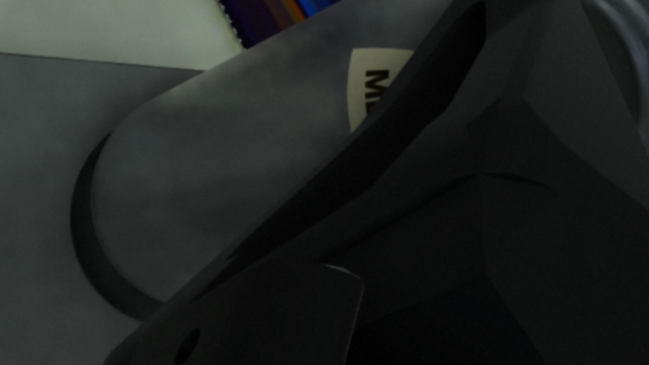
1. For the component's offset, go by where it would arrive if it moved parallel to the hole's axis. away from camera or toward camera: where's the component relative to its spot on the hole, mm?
away from camera, 3.5 mm

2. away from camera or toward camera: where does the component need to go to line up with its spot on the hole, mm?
toward camera, 3.5 mm

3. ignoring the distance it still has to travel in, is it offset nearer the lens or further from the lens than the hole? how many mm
further from the lens, 3.5 mm

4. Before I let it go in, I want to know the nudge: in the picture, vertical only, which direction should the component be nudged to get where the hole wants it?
Down

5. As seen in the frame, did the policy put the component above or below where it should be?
Above

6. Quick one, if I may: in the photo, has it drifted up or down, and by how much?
Up, 2.9 mm

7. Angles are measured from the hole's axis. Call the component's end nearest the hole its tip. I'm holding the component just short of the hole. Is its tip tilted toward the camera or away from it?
Toward the camera.

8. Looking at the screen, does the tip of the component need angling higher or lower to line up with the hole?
Lower

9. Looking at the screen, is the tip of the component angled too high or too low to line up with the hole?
Too high
